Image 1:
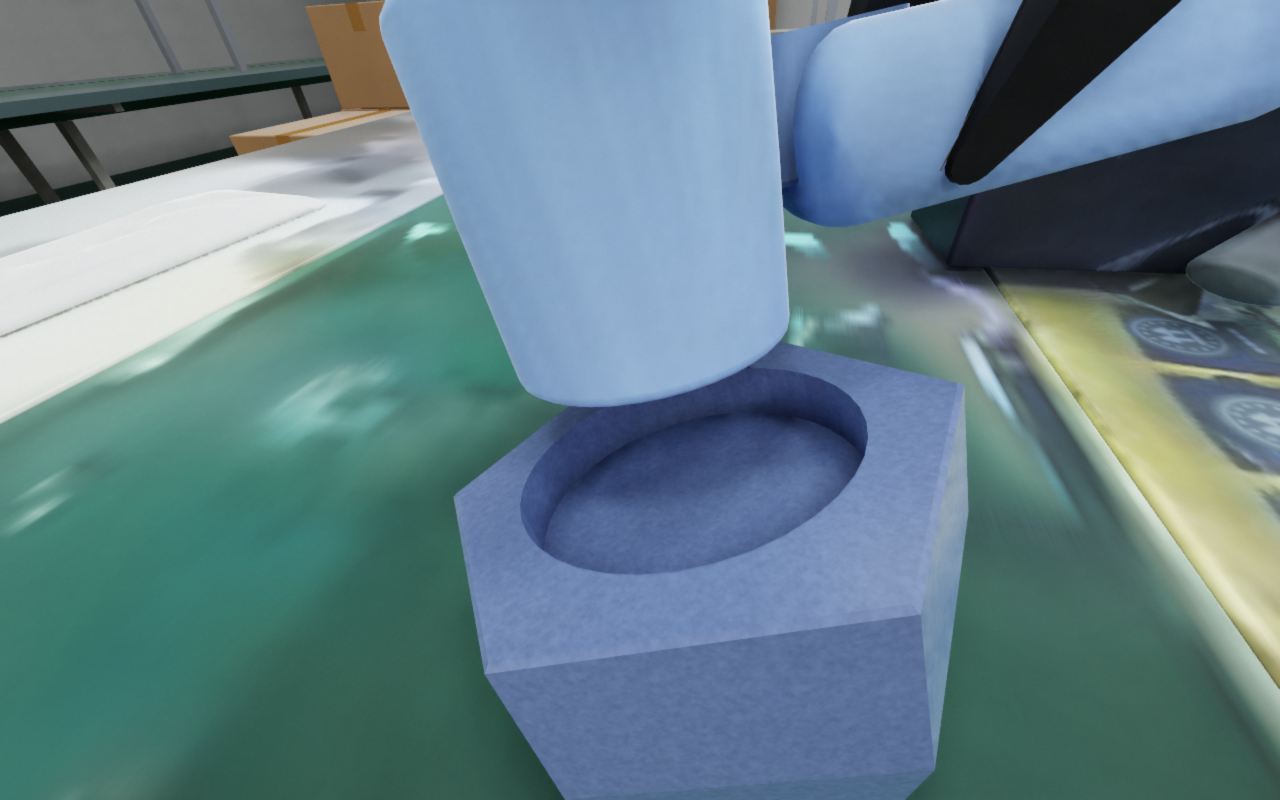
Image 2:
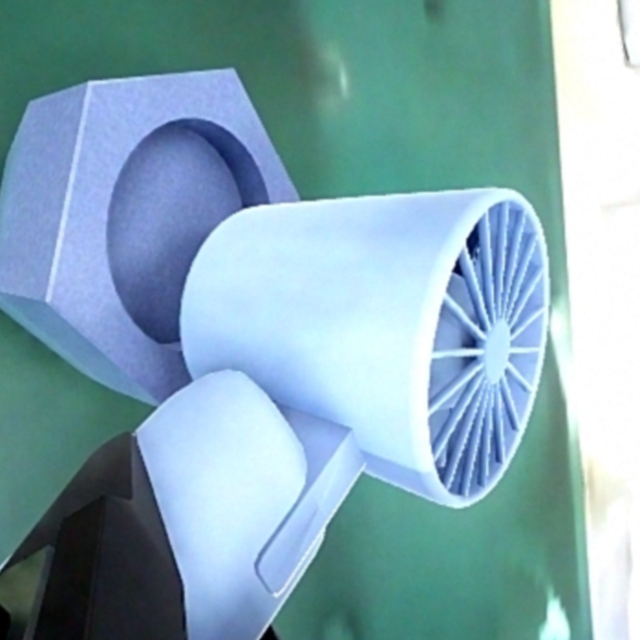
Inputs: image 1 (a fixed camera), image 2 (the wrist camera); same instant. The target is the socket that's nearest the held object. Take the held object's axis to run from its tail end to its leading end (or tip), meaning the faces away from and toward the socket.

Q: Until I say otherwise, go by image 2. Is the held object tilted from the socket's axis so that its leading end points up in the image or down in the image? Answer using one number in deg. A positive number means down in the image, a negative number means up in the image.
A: 0
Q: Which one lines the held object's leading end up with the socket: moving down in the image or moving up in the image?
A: up
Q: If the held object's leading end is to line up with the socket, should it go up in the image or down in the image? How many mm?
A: 17 mm up
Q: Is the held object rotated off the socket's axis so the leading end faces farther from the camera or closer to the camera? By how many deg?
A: 5° farther
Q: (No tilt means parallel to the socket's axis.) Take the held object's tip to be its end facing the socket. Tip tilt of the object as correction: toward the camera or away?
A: As correction, the tip should be tilted 5° toward the camera.
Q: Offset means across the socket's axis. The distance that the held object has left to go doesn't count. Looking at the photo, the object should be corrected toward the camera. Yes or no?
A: Yes
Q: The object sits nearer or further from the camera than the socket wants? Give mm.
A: Further, 10 mm.
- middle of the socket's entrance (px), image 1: [681, 443]
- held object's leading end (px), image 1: [651, 342]
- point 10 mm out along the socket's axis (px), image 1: [665, 391]
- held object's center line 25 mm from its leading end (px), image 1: [619, 208]
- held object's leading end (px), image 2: [259, 312]
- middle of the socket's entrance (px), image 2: [202, 238]
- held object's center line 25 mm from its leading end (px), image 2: [345, 326]
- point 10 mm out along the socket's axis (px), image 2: [232, 240]
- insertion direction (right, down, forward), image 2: [-0.73, -0.12, 0.68]
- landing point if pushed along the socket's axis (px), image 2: [223, 306]
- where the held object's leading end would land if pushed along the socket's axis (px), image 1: [668, 398]
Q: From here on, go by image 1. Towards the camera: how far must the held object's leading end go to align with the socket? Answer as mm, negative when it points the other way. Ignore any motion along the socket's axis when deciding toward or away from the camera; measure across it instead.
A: 20
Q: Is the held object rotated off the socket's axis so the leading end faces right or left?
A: left
